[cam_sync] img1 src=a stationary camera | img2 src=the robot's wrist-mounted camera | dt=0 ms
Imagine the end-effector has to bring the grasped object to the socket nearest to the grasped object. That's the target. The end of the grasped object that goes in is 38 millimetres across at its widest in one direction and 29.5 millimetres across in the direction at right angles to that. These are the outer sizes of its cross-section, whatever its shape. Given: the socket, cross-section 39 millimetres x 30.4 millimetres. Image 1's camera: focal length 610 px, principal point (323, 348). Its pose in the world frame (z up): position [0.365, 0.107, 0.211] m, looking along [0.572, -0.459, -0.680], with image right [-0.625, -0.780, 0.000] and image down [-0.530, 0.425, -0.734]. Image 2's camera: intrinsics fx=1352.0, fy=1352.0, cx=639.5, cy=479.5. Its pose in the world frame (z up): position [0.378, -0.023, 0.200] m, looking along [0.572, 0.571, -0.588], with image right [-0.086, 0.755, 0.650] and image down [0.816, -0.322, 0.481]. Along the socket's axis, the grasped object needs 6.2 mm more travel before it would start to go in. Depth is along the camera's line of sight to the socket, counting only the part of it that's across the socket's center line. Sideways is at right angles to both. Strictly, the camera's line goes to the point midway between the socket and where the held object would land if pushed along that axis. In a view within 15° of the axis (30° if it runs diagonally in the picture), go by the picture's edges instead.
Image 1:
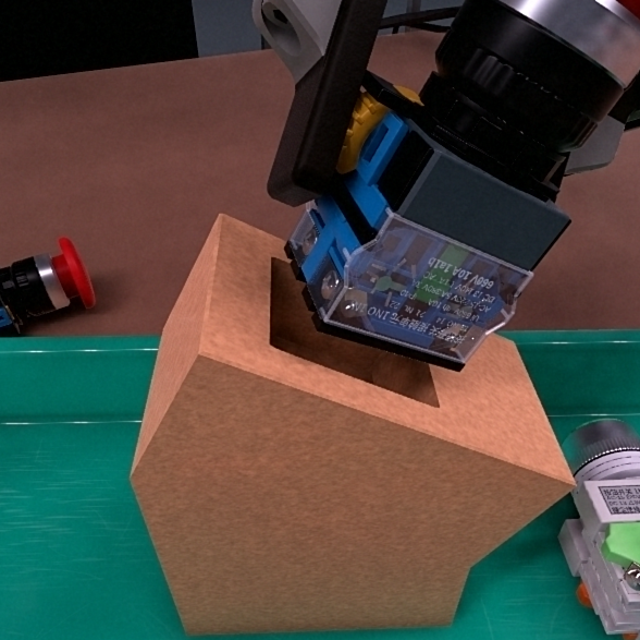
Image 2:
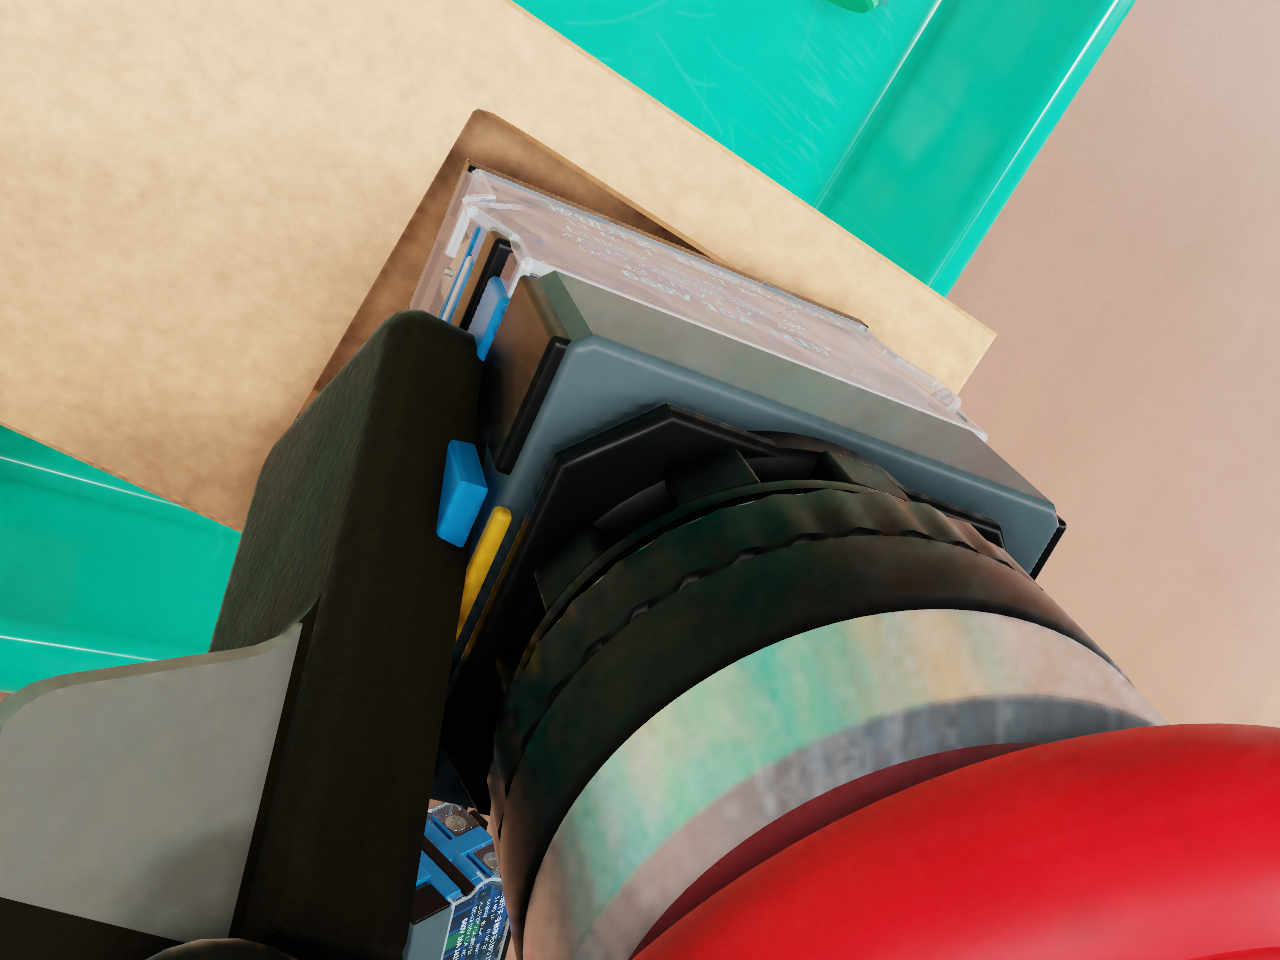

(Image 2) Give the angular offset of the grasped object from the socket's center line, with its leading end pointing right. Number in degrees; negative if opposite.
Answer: 3

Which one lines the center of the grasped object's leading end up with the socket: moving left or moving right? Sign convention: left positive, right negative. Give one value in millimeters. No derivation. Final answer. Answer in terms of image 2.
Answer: -0.2

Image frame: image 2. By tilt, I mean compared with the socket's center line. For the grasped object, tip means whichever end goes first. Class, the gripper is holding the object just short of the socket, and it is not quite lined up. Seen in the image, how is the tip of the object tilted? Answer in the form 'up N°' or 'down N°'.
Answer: up 5°

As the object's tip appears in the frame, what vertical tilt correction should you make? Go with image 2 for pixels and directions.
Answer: Tip tilted down

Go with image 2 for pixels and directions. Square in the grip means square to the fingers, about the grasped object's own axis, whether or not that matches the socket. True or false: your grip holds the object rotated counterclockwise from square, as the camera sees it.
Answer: True

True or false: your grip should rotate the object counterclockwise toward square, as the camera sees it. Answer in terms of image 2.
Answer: False

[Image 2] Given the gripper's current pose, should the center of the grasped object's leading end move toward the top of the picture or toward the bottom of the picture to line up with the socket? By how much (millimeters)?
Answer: down, 0.2 mm

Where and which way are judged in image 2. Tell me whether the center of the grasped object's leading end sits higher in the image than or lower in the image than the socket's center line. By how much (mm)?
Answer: higher, 0.2 mm

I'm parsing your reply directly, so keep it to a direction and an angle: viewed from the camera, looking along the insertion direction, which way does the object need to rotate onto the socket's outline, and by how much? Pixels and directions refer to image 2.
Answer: clockwise 10°
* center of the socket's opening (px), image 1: (353, 329)
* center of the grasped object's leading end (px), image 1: (369, 309)
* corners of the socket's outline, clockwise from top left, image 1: (271, 255), (416, 317), (440, 409), (269, 346)
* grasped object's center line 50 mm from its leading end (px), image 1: (521, 80)
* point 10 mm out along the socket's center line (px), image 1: (378, 295)
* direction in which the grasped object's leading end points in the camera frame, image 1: [-0.47, 0.74, 0.47]
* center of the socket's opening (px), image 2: (583, 387)
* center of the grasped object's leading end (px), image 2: (599, 405)
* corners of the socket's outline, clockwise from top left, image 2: (478, 102), (852, 342), (671, 625), (285, 436)
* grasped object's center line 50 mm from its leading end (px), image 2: (807, 801)
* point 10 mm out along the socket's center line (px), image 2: (615, 422)
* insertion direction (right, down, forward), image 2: [-0.28, -0.33, 0.90]
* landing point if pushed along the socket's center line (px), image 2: (580, 385)
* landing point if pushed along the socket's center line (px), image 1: (354, 330)

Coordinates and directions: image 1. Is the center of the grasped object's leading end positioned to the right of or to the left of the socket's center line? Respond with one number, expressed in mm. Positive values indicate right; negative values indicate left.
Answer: 0.3

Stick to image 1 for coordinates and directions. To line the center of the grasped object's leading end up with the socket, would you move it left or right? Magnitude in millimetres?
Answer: left, 0.3 mm
